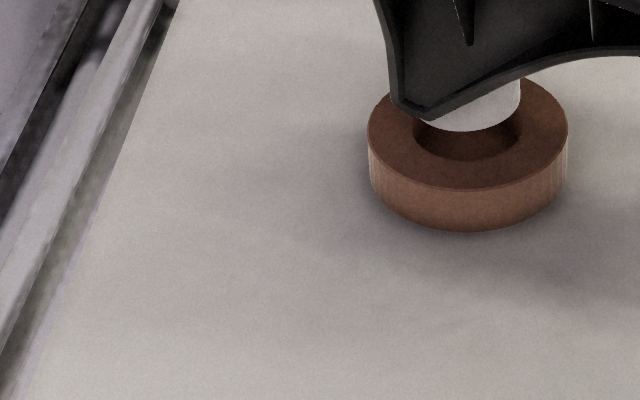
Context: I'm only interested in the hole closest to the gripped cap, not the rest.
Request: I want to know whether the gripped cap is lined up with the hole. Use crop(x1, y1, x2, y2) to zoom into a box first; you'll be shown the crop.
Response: crop(360, 30, 560, 230)
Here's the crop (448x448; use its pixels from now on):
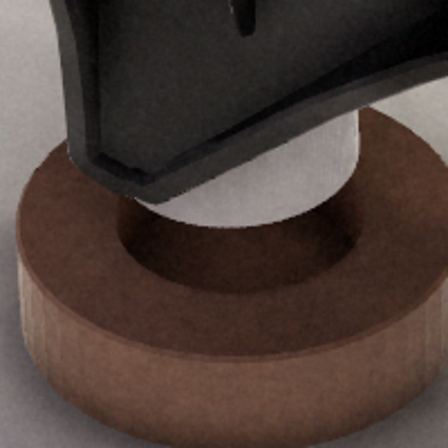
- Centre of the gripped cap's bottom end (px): (237, 155)
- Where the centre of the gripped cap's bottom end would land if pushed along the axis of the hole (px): (238, 192)
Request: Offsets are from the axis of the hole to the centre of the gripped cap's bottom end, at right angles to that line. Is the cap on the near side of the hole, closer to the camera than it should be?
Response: No
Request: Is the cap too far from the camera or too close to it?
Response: Too far from the camera, by 4.5 mm.
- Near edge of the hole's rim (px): (241, 293)
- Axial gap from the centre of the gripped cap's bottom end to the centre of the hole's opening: 5.8 mm
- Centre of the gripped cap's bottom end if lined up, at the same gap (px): (238, 177)
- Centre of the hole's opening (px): (239, 214)
